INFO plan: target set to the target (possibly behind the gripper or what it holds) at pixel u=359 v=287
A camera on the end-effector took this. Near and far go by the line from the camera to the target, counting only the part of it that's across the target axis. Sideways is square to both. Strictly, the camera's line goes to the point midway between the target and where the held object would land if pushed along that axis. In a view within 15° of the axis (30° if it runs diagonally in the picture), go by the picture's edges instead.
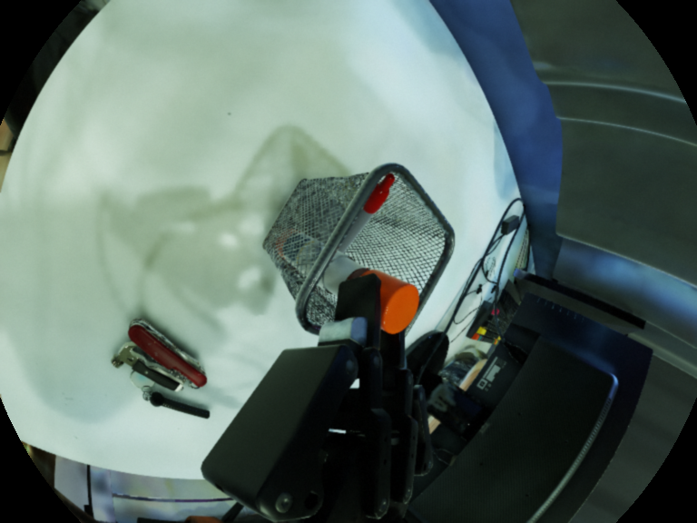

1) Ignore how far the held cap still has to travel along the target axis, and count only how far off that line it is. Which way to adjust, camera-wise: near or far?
Near.
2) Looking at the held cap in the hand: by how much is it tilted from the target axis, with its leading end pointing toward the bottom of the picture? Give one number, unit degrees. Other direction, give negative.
3.7
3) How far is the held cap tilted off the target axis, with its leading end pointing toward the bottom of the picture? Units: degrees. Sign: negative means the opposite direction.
3.7
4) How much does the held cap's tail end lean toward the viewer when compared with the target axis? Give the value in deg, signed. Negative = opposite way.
0.0
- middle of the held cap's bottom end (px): [368, 292]
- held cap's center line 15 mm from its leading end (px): [388, 302]
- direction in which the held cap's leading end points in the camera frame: [-0.61, -0.26, 0.75]
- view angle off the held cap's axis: 48.9°
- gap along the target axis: 7.0 mm
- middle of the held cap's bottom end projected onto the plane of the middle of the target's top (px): [361, 287]
